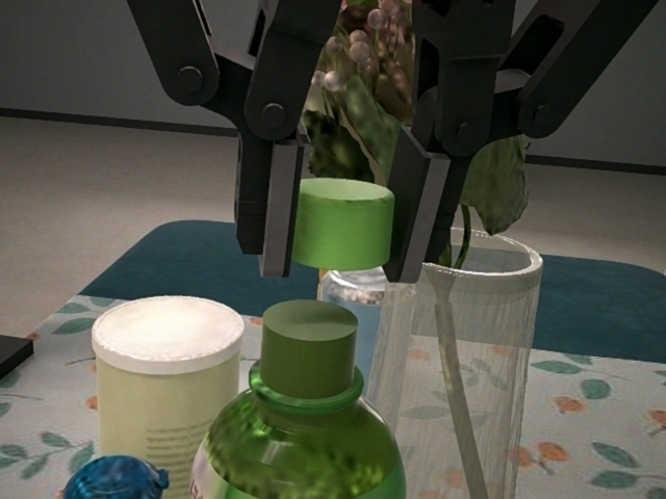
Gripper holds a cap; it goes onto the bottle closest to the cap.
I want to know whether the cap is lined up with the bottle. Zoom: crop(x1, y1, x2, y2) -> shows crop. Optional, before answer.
crop(240, 140, 460, 360)
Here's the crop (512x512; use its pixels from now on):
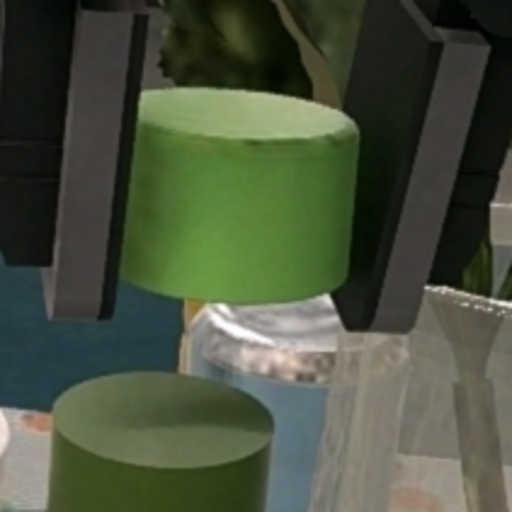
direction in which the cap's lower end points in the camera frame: [-0.07, 0.95, 0.30]

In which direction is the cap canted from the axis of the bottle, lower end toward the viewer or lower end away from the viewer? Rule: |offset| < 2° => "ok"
ok
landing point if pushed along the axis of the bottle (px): [210, 399]

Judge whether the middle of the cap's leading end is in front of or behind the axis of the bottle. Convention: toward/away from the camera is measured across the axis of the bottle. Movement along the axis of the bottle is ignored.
behind

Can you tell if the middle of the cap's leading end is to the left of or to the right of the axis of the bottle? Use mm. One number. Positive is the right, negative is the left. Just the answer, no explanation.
5.4

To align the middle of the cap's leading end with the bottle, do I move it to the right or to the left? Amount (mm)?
left, 5.4 mm
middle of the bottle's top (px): [163, 416]
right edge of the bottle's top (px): [276, 424]
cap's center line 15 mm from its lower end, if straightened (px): [232, 138]
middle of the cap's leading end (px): [222, 263]
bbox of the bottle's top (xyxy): [52, 371, 275, 467]
